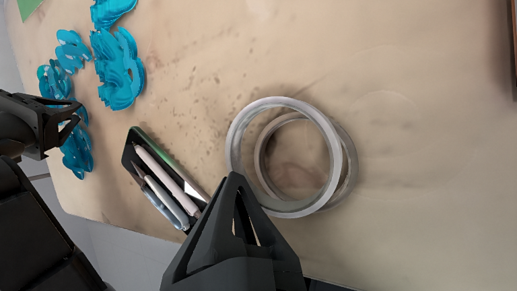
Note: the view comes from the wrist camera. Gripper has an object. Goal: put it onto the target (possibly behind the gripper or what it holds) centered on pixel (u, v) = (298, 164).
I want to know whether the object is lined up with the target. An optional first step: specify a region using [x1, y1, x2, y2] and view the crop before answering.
[150, 0, 410, 260]
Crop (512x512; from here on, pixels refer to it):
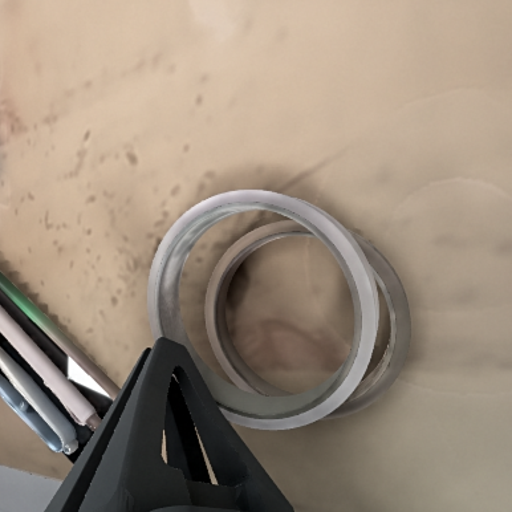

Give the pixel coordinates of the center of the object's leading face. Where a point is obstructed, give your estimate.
[257, 306]

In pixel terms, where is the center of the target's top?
[293, 323]

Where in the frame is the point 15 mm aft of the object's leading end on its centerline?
[243, 314]

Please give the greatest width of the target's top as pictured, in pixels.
214 px

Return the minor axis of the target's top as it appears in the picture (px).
193 px

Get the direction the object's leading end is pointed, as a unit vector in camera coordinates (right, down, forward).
[0.48, -0.15, 0.87]

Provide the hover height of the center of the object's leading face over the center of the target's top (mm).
6 mm

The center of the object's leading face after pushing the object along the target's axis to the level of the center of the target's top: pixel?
[262, 303]

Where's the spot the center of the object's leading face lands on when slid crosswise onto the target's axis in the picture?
[289, 327]

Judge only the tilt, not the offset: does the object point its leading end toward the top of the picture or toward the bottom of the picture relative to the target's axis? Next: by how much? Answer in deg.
Down, 1°

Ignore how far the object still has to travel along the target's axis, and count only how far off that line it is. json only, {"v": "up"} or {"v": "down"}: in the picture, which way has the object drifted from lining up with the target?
{"v": "up"}
